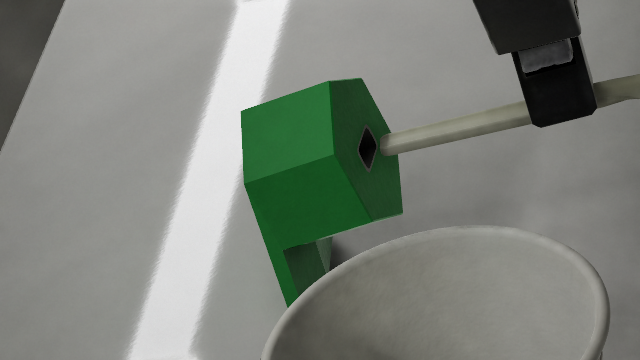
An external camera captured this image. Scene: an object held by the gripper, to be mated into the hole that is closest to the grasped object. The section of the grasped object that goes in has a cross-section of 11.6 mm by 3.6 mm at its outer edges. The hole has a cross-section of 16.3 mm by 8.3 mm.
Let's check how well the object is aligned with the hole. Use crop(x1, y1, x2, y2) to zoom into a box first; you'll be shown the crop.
crop(340, 60, 510, 230)
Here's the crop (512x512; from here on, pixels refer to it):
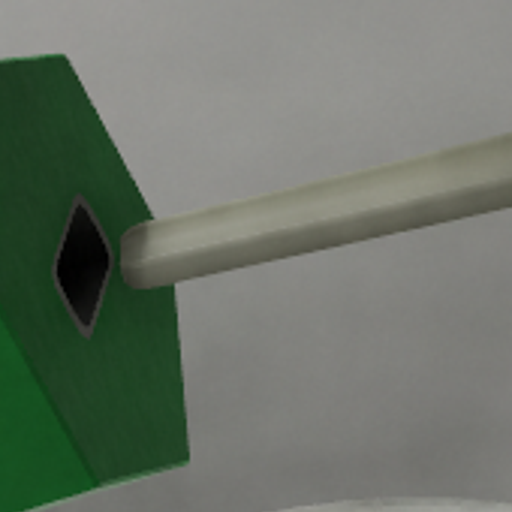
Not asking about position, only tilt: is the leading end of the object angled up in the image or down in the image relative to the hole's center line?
Up
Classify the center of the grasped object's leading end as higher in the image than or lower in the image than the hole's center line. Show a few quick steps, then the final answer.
Leading end at (122, 260), hole at (83, 265)
Gap along the axis ≈ 4.1 mm
Pushed straight in, it lands at (89, 271)
Its miss has a component of 7.9 px down in the image
Scale that way ≈ 8.99 px/mm
Offset = 7.9 / 8.99 = 0.9 mm
Final answer: Lower
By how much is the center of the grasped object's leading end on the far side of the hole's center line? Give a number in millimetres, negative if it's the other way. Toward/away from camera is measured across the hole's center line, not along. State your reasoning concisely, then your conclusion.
Leading end at (122, 260), hole at (83, 265)
Gap along the axis ≈ 4.1 mm
Pushed straight in, it lands at (89, 271)
Its miss has a component of 4.4 px away from the camera
Scale that way ≈ 3.33 px/mm
Offset = 4.4 / 3.33 = 1.3 mm
Final answer: 1.3
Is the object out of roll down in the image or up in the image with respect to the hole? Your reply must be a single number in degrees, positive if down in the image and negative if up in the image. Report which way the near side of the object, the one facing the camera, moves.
0
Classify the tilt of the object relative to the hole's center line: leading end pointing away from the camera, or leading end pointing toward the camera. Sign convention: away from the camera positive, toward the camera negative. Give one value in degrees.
-14
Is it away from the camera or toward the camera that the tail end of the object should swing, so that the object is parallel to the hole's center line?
Toward
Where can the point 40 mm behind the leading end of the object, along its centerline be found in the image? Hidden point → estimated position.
(472, 178)
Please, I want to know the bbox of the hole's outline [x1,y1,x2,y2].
[57, 205, 108, 326]
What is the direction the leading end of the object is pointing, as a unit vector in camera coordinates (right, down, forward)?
[-0.96, 0.23, 0.16]
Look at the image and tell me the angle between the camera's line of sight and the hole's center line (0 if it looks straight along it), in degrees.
68 degrees
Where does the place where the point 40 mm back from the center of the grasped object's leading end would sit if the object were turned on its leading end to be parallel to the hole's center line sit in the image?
(447, 154)
